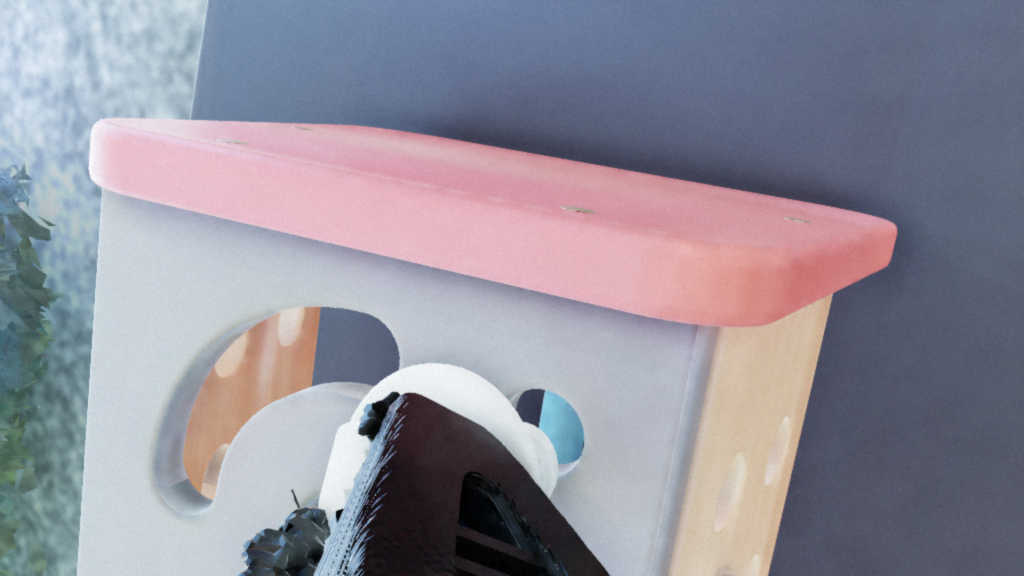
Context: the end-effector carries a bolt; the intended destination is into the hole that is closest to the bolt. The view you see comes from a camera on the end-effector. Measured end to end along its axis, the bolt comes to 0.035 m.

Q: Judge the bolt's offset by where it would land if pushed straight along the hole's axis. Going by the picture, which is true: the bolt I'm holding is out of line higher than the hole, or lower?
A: lower

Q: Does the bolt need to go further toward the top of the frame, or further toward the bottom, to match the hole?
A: Further toward the top

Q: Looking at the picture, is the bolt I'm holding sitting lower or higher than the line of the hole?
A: lower

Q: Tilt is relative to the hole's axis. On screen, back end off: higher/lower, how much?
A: Higher, 10°

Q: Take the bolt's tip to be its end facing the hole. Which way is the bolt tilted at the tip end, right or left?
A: Right

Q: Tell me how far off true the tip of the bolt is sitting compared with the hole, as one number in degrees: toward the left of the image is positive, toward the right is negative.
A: -11°
